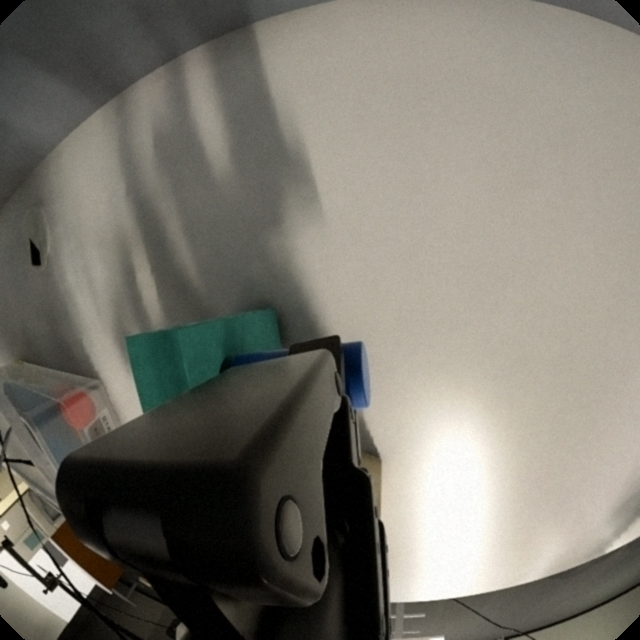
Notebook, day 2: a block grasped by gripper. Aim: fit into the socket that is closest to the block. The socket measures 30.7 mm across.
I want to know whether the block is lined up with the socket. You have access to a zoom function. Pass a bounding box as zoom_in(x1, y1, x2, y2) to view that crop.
zoom_in(150, 230, 420, 500)
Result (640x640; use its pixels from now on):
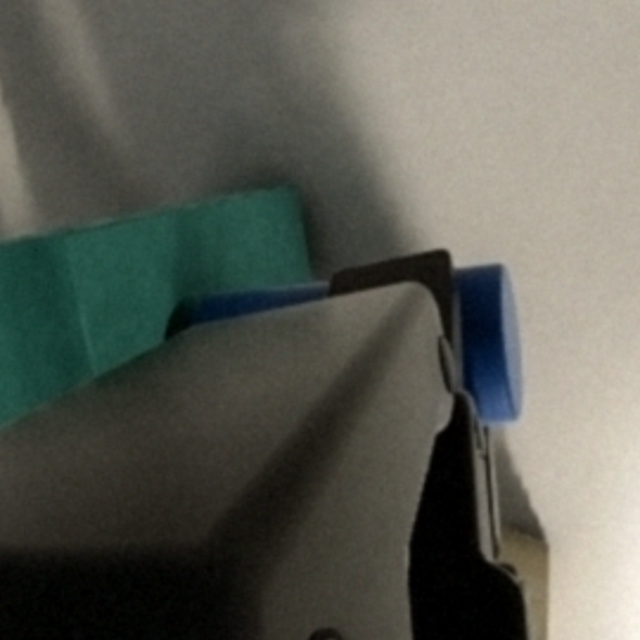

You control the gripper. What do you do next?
Shift the block 2.2 mm closer to the camera. Then guide it straight in.
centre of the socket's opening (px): (203, 365)
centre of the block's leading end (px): (220, 364)
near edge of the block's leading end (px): (182, 366)
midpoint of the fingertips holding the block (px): (416, 344)
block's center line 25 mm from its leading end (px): (332, 357)
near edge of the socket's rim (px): (162, 367)
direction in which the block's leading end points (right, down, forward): [-0.96, 0.13, 0.24]
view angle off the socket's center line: 59 deg
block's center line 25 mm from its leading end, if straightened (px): (332, 357)
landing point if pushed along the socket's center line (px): (209, 365)
